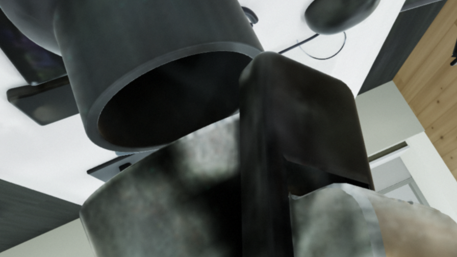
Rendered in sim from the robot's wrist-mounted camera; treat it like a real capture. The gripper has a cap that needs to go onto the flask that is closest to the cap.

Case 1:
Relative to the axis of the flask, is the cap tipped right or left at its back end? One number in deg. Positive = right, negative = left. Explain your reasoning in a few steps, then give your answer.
Leading end at (201, 163)
20 mm back along its center line: (240, 246)
If it were straight, that would be at (236, 248)
The difference has a component of 4.7 px right
At about 4.72 px/mm, that's 4.7 / 4.72 = 1.0 mm
Its back end leans asin(1.0 / 20) = 3° that way, so its leading end points left
Final answer: 3

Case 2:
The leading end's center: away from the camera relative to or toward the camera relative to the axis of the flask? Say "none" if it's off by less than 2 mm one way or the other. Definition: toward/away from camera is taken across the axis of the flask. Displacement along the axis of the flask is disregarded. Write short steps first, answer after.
Leading end at (201, 163), flask at (183, 106)
Gap along the axis ≈ 16.7 mm
Pushed straight on, it lands at (176, 102)
Its miss has a component of 6.6 px toward the camera
Scale that way ≈ 1.8 px/mm
Offset = 6.6 / 1.8 = 3.7 mm
Final answer: toward

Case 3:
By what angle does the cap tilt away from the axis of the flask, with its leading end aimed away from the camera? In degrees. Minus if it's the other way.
-6
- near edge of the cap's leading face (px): (188, 132)
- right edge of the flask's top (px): (271, 70)
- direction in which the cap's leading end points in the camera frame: [-0.43, -0.87, 0.23]
